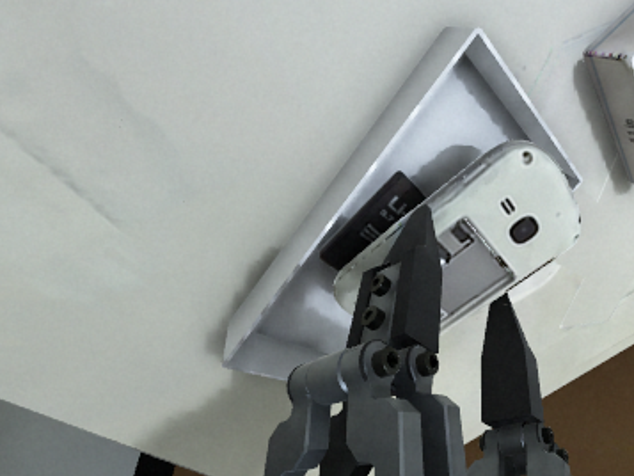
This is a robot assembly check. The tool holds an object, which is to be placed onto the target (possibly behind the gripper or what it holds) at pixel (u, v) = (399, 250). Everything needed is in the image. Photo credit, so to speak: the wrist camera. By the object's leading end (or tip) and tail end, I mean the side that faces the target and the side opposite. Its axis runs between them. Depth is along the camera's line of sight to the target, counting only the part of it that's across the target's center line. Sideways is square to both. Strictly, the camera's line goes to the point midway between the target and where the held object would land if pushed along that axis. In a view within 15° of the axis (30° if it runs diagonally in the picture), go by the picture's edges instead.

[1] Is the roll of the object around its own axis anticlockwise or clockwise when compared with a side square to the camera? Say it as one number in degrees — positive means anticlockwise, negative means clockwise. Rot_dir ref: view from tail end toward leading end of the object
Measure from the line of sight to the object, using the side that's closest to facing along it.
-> 14

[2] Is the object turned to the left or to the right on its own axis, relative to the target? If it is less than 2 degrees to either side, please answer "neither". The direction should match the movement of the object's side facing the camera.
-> neither

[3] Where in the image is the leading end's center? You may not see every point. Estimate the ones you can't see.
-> (455, 248)

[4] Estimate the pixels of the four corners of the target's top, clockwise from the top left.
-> (316, 259), (405, 173), (469, 242), (395, 310)

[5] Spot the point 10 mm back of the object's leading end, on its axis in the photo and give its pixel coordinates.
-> (462, 261)

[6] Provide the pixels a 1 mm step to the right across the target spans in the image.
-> 2.1

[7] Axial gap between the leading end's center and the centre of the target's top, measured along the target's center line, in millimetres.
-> 18 mm

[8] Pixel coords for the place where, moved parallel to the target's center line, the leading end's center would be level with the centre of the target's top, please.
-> (441, 229)

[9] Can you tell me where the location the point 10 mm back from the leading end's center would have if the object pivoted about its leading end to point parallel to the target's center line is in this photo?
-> (465, 260)
